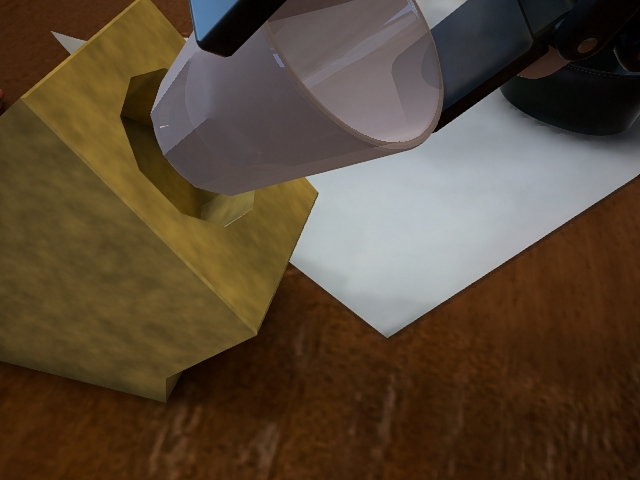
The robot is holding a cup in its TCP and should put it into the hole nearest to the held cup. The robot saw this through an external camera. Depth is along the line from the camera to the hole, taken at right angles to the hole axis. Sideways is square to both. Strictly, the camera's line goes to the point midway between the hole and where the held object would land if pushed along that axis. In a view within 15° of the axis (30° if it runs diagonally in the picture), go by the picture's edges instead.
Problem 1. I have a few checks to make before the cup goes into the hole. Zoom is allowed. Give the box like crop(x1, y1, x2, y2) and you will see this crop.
crop(50, 0, 420, 370)
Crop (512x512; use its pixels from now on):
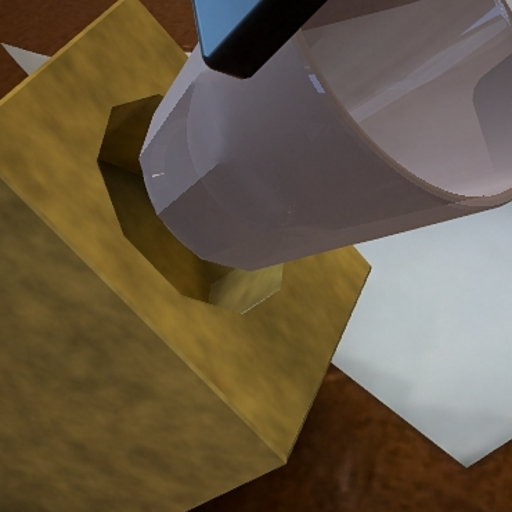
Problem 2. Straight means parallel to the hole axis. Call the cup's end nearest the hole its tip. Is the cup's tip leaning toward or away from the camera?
It's leaning away from the camera.
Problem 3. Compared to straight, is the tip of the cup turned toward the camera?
No
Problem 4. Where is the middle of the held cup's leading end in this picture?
[217, 186]
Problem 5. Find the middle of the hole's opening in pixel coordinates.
[199, 201]
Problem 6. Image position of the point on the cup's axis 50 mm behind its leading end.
[393, 58]
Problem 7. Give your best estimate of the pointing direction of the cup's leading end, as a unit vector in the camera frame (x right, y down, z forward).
[-0.67, 0.32, 0.67]
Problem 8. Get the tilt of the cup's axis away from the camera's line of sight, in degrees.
45°
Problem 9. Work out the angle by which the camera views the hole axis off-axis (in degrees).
53°
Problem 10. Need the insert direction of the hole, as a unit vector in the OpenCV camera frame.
[-0.74, 0.40, 0.54]
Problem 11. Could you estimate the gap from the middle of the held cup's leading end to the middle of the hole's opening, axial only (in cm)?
0.6 cm
